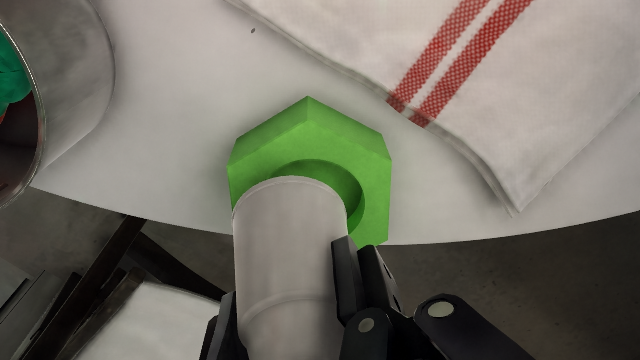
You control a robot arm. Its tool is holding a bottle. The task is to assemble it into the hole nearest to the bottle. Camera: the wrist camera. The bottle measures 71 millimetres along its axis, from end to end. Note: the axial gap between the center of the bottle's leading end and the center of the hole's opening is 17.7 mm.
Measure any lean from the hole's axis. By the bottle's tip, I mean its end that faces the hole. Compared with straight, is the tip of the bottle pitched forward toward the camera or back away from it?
The tip is pitched forward toward the camera.
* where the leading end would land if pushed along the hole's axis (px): (291, 198)
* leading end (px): (289, 220)
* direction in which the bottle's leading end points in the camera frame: [-0.10, -0.56, 0.82]
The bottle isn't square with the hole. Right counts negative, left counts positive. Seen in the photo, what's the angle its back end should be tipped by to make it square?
5°
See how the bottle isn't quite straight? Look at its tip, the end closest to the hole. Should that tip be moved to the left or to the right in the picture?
Right
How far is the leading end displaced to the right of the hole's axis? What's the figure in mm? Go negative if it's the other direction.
-8.8
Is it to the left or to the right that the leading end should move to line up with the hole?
right
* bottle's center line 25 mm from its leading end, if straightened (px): (286, 257)
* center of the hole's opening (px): (310, 205)
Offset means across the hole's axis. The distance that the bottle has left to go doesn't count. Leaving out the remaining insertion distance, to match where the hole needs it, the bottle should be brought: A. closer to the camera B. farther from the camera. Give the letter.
B
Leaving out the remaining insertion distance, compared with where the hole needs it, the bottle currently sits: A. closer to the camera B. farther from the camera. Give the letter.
A
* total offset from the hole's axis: 9.4 mm
